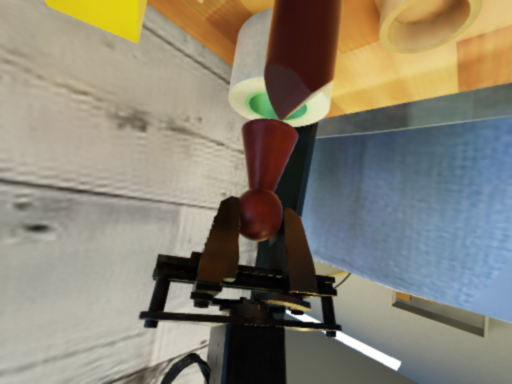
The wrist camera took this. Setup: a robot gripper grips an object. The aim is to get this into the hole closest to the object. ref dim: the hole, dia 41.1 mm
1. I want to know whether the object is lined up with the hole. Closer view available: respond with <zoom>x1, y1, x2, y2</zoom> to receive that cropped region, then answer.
<zoom>130, 50, 360, 280</zoom>
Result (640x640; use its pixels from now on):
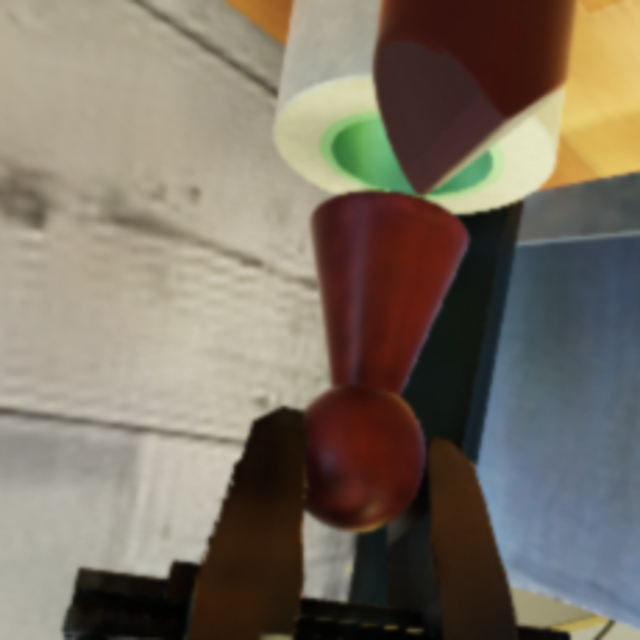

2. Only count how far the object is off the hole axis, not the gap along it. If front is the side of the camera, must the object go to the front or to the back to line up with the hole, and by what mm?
To the back, 5.1 mm.

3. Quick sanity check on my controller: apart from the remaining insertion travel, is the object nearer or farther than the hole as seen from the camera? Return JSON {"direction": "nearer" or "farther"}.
{"direction": "nearer"}

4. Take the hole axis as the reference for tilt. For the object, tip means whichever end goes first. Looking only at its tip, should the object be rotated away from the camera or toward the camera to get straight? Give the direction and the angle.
Toward the camera, 8°

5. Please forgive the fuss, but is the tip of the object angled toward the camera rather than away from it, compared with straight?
No
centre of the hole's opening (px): (411, 160)
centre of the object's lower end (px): (388, 232)
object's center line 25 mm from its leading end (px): (374, 328)
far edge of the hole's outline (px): (405, 193)
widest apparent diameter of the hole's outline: 163 px
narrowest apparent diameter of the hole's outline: 76 px
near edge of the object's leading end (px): (393, 189)
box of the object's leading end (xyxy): [310, 187, 468, 267]
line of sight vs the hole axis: 64°
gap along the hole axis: 21.2 mm
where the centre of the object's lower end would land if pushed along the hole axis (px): (400, 149)
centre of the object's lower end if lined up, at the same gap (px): (399, 240)
